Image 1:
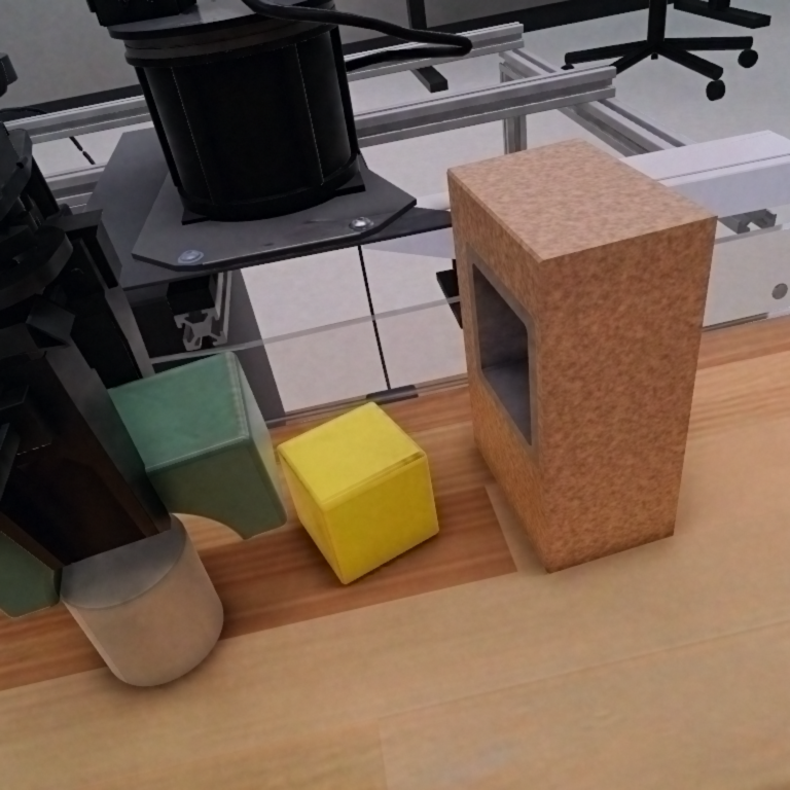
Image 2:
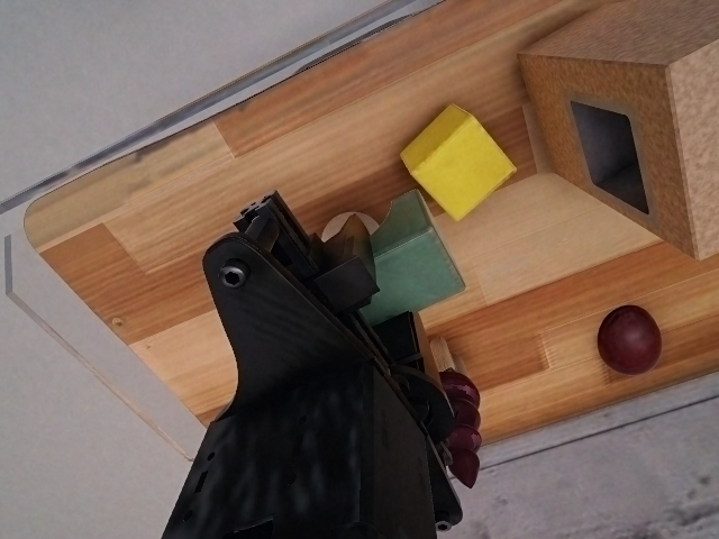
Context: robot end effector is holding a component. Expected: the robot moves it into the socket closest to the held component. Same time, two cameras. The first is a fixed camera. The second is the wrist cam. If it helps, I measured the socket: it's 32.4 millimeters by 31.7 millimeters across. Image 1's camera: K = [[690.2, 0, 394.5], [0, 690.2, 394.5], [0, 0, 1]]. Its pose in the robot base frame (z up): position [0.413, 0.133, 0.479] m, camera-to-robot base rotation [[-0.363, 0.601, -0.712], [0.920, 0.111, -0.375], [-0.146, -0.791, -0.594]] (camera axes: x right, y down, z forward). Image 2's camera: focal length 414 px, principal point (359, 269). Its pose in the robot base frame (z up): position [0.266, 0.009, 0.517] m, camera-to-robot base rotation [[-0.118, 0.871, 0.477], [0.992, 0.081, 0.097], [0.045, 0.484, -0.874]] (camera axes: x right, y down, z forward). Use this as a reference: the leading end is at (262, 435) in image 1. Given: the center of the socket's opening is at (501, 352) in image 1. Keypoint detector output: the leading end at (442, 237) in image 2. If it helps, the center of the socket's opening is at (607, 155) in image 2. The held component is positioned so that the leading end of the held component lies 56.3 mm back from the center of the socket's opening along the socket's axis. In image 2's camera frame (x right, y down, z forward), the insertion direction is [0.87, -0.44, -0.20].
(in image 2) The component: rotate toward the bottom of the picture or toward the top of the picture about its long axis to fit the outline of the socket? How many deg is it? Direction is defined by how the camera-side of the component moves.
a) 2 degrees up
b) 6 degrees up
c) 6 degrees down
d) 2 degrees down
b
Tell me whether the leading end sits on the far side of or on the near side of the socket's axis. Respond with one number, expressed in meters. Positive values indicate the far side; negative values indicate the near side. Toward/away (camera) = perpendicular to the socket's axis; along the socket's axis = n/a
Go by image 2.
+0.0040
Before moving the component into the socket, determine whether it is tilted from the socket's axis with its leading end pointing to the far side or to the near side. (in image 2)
near side
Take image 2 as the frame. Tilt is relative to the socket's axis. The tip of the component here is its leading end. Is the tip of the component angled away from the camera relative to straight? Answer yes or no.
no
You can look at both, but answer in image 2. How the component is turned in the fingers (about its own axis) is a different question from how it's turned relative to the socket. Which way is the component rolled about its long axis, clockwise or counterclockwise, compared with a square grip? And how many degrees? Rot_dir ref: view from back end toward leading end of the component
clockwise, 8 degrees
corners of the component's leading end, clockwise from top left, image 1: (233, 346), (270, 434), (291, 526), (251, 437)
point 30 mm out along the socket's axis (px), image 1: (373, 387)
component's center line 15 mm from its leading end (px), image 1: (195, 457)
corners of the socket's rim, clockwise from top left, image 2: (569, 100), (628, 115), (650, 216), (592, 183)
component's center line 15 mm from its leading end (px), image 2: (403, 256)
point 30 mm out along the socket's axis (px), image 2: (516, 201)
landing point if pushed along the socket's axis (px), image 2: (602, 156)
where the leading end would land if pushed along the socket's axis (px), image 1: (504, 369)
